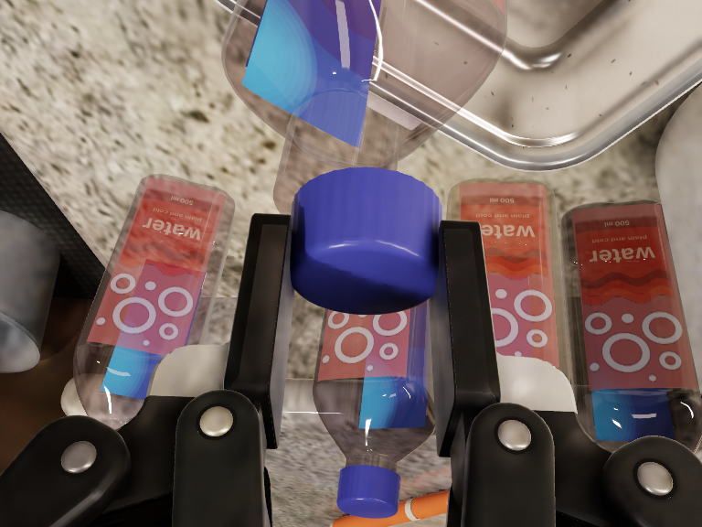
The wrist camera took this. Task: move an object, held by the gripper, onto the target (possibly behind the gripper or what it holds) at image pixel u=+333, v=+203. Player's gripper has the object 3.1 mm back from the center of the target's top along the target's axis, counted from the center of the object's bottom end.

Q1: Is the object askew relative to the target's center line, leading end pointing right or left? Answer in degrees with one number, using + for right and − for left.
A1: -4
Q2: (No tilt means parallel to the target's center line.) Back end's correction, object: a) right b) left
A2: b
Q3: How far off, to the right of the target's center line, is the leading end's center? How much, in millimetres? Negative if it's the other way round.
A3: 7.1
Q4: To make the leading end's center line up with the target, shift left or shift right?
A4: Left
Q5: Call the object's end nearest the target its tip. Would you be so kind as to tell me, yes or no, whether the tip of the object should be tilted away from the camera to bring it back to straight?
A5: Yes
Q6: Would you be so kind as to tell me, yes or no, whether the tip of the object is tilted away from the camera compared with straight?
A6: No
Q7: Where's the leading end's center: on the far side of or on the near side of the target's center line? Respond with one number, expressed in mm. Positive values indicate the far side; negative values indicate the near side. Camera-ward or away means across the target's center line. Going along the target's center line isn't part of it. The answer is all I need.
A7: -2.4
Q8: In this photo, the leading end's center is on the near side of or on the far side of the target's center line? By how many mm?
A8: 2.4 mm to the near side
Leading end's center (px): (366,212)
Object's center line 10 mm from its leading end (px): (365,255)
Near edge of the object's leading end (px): (375,167)
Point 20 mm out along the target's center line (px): (320,282)
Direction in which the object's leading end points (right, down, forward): [0.04, -0.87, 0.49]
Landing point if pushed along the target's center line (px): (368,201)
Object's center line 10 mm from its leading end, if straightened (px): (361,251)
